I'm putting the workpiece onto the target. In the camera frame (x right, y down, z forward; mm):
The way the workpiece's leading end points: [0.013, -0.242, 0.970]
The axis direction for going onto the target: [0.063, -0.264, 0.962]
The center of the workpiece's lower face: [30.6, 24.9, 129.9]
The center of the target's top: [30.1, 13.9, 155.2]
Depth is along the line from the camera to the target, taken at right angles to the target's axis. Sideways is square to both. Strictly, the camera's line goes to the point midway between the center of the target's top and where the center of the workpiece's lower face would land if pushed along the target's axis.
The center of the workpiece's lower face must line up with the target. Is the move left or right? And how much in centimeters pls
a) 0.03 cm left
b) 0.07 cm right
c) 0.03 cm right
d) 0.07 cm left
d
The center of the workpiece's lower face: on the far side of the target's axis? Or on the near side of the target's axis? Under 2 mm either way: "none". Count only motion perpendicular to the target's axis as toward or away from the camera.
Far side
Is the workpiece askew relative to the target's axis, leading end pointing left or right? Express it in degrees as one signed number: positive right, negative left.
-3
